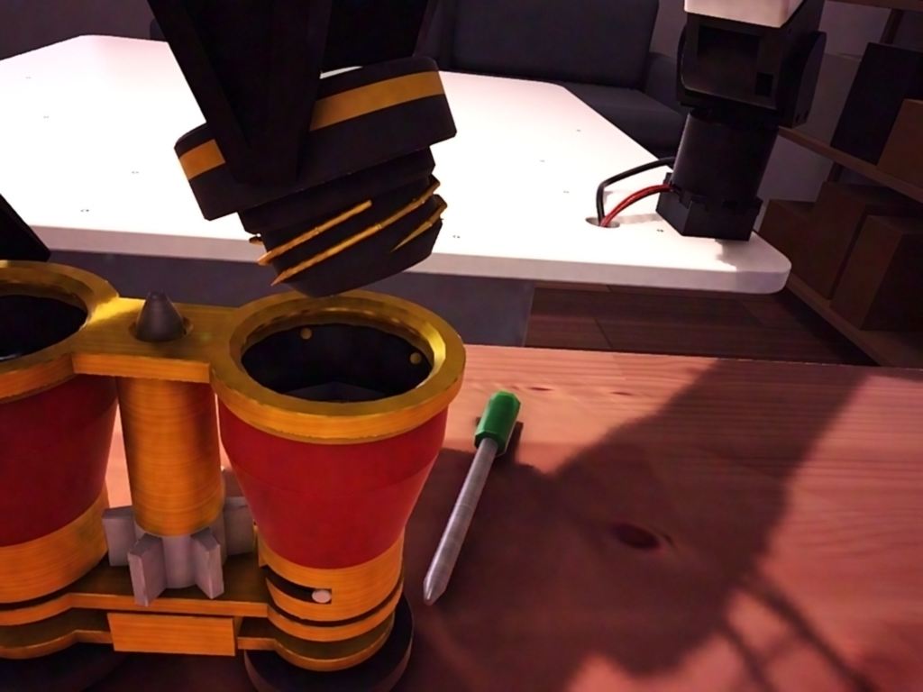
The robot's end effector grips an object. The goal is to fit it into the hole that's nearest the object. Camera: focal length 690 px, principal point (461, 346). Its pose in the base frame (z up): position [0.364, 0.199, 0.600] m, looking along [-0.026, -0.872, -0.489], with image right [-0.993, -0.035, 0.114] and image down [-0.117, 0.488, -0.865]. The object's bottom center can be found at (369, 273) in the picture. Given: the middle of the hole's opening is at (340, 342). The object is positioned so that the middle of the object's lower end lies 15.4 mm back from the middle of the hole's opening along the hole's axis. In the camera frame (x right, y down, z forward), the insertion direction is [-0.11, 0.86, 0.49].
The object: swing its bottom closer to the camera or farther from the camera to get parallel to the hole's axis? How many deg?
farther, 16°

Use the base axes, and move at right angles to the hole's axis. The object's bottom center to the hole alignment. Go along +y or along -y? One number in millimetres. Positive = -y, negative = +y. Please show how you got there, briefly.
Move right ≈ -5.5 mm, along [-0.99, -0.15, 0.00]
Move farther from the camera ≈ -2.2 mm, along [0.15, -0.99, 0.00]
y: -5.5 × -0.15 + -2.2 × -0.99 = 3.0 mm
Answer: -3.0

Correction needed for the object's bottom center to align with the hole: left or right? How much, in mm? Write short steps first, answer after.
Bottom at (369, 273), hole at (340, 342)
Gap along the axis ≈ 15.4 mm
Pushed straight in, it lands at (366, 338)
Its miss has a component of 26.1 px right
Scale that way ≈ 4.71 px/mm
Offset = 26.1 / 4.71 = 5.5 mm
Answer: left, 5.5 mm

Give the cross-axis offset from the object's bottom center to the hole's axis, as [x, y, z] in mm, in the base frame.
[5.2, 3.0, 0.0]

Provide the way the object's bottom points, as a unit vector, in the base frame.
[-0.42, 0.19, -0.88]

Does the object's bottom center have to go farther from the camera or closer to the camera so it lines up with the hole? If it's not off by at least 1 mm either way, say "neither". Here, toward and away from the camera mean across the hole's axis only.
closer

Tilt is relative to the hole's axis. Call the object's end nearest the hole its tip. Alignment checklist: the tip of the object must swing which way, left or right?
left

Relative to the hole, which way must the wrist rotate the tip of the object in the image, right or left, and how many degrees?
Left, 23 degrees

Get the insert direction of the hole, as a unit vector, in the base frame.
[0.00, 0.00, -1.00]
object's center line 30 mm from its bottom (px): (315, 128)
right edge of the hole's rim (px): (442, 347)
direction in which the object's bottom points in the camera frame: [0.31, 0.91, 0.27]
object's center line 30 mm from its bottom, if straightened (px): (377, 124)
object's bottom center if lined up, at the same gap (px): (342, 276)
